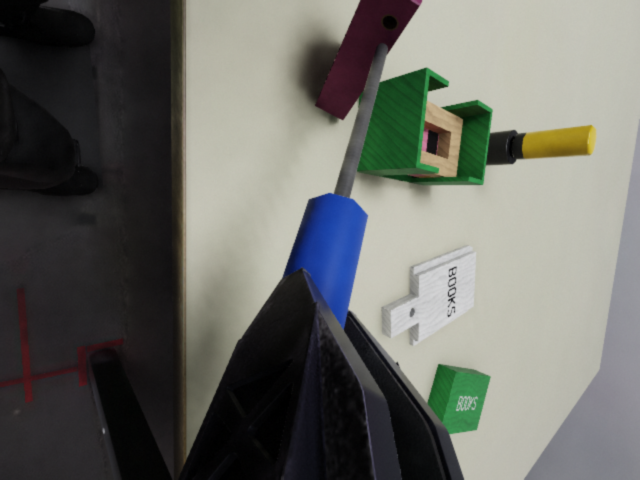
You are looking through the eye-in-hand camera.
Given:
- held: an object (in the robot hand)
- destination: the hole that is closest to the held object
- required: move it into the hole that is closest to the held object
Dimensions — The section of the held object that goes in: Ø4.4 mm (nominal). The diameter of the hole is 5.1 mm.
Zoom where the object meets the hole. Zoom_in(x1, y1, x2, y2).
zoom_in(310, 0, 440, 130)
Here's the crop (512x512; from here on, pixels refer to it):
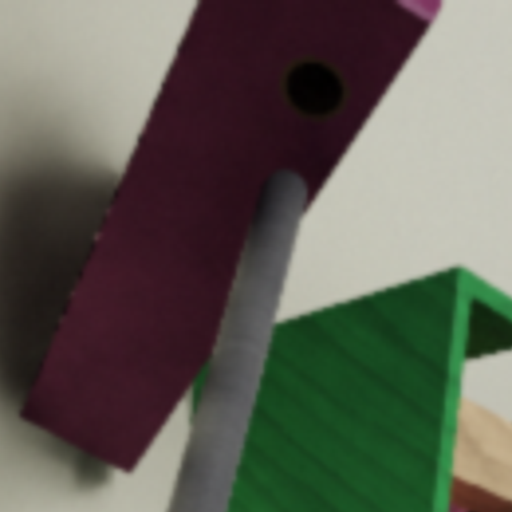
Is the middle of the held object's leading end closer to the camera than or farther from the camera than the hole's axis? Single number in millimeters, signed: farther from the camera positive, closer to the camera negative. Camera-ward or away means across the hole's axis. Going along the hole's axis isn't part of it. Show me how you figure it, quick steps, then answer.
Leading end at (286, 184), hole at (314, 89)
Gap along the axis ≈ 1.5 mm
Pushed straight in, it lands at (291, 171)
Its miss has a component of 83.7 px farther from the camera
Scale that way ≈ 9.08 px/mm
Offset = 83.7 / 9.08 = 9.2 mm
So: 9.2
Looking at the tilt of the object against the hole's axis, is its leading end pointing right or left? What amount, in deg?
left, 4 degrees
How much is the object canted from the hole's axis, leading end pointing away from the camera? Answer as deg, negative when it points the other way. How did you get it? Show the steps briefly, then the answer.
If it were straight, the object would be seen about 48° from end-on
It's seen about 28° from end-on
Its tail end leans 48 - 28 = 20° closer to the camera, so its leading end points farther from the camera
So: 20
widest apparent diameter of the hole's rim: 59 px
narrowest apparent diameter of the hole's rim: 50 px
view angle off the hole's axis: 45 degrees
